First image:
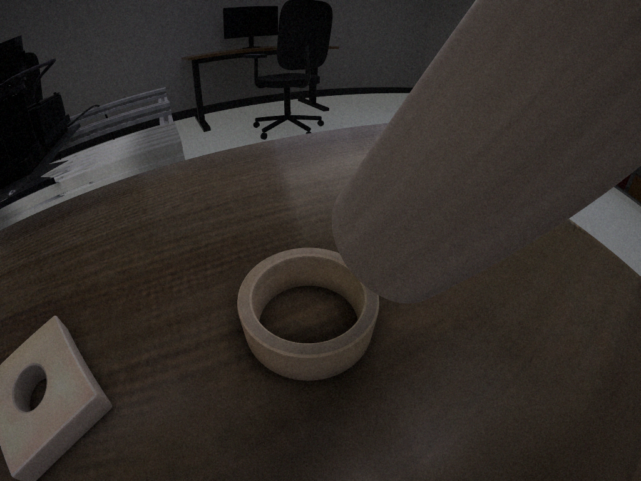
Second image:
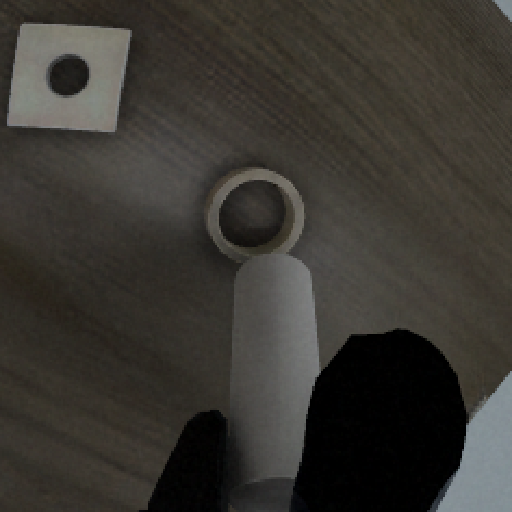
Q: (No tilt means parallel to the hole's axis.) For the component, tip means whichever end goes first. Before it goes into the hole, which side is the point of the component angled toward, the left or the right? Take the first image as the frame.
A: It's angled toward the left.
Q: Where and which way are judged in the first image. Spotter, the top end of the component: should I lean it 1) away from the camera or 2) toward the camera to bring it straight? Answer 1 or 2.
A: 1
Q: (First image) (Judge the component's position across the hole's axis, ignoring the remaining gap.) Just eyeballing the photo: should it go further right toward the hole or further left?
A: It should go further left.
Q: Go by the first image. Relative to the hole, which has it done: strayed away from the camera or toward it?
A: toward
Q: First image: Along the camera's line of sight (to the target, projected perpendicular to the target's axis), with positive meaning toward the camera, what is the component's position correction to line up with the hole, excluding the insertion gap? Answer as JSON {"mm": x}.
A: {"mm": -5}
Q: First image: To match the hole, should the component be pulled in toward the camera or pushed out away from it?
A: Pushed out
